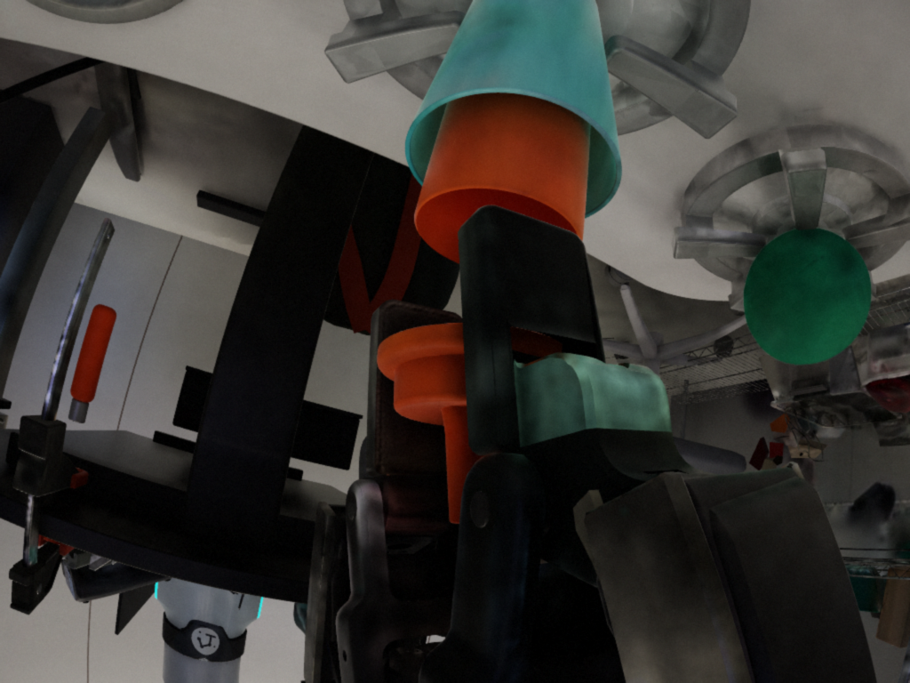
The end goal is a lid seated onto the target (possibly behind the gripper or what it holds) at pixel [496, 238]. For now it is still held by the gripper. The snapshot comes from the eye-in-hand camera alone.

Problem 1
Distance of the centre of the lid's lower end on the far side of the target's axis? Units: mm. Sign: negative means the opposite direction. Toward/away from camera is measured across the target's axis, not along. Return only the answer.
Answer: -0.3
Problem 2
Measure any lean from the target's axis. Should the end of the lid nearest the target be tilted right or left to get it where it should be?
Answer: right
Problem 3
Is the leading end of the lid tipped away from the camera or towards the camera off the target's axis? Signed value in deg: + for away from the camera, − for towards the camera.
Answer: 2
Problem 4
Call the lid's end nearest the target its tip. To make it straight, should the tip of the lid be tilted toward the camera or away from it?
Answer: The tip should be tilted 2° toward the camera.
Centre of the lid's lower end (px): (474, 358)
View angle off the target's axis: 60°
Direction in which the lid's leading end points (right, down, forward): [0.05, -0.94, 0.33]
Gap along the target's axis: 26.0 mm
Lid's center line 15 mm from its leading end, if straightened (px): (459, 437)
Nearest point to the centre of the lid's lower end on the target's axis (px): (475, 358)
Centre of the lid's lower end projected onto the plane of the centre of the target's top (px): (495, 237)
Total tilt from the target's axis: 8°
